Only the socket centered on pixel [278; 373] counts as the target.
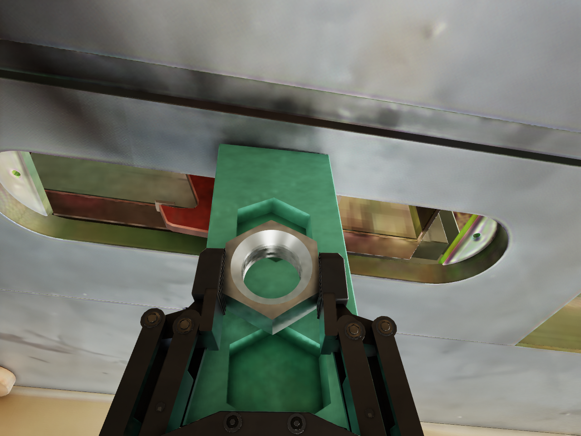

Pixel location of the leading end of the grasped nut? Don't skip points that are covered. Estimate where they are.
(272, 286)

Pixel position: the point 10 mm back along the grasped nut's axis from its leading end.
(271, 275)

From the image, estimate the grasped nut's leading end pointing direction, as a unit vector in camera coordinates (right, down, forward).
[-0.03, 0.53, 0.84]

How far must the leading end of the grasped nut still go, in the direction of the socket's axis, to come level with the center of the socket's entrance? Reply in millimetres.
17.6 mm

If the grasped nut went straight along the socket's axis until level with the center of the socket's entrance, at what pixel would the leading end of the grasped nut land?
(266, 309)

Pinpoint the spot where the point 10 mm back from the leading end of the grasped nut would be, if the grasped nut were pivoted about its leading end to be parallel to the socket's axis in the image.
(275, 271)

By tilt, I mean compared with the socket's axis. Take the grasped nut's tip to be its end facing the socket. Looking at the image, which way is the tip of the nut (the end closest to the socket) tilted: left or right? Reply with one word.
right

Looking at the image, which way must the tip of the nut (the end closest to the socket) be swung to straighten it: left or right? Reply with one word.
left

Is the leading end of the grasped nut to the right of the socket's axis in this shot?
no

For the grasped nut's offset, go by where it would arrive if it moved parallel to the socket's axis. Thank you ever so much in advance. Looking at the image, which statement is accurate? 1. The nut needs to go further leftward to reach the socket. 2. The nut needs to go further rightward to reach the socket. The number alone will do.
2

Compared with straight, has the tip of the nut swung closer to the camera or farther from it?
farther

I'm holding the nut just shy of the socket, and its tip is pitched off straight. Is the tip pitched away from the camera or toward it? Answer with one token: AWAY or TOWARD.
AWAY

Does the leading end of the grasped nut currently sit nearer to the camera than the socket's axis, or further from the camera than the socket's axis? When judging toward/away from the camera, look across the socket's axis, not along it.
further

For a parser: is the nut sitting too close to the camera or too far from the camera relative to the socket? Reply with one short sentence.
It is too far from the camera.

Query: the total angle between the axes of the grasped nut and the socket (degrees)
13
